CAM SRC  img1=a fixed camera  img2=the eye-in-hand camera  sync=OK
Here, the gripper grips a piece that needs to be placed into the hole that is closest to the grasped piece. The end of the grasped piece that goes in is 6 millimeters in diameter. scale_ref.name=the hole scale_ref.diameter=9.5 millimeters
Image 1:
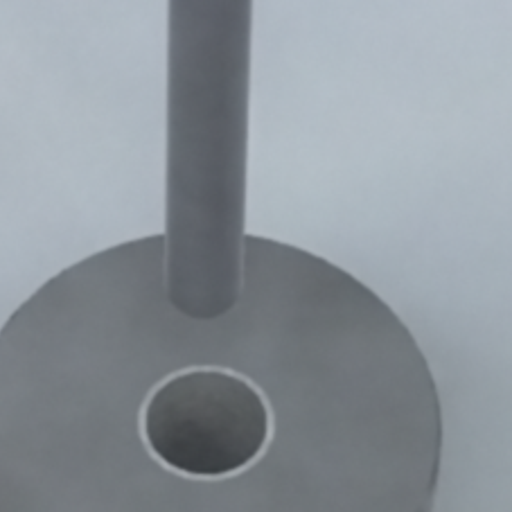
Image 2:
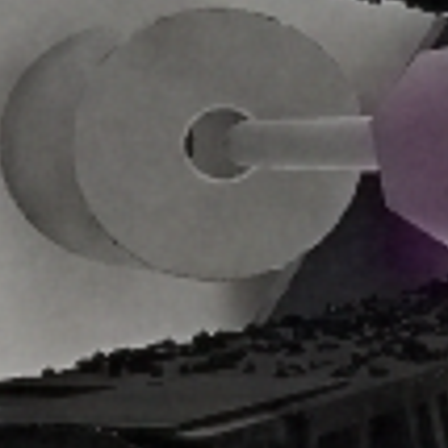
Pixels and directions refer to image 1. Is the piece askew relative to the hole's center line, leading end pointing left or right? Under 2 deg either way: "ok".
ok
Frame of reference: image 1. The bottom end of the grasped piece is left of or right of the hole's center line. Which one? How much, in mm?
Left, 0.6 mm
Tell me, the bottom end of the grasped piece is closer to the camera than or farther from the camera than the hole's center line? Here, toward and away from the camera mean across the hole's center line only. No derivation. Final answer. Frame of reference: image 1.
Farther
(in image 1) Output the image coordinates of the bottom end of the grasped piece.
[203, 294]
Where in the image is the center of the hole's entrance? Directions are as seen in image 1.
[206, 422]
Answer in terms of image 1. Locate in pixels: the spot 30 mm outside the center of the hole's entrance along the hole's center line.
[213, 207]
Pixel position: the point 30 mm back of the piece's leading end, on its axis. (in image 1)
[208, 60]
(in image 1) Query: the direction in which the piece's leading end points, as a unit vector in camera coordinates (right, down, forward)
[-0.05, 0.54, 0.84]
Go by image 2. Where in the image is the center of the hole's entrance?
[223, 144]
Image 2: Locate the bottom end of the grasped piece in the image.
[245, 143]
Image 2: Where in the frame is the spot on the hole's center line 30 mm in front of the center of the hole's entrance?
[291, 144]
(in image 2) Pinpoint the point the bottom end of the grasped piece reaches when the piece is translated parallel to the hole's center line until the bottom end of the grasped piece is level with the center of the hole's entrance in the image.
[211, 143]
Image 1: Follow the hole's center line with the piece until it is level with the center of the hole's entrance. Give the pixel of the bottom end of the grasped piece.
[199, 406]
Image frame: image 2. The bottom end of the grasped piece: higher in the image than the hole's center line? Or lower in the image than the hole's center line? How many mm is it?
Higher, 0.1 mm
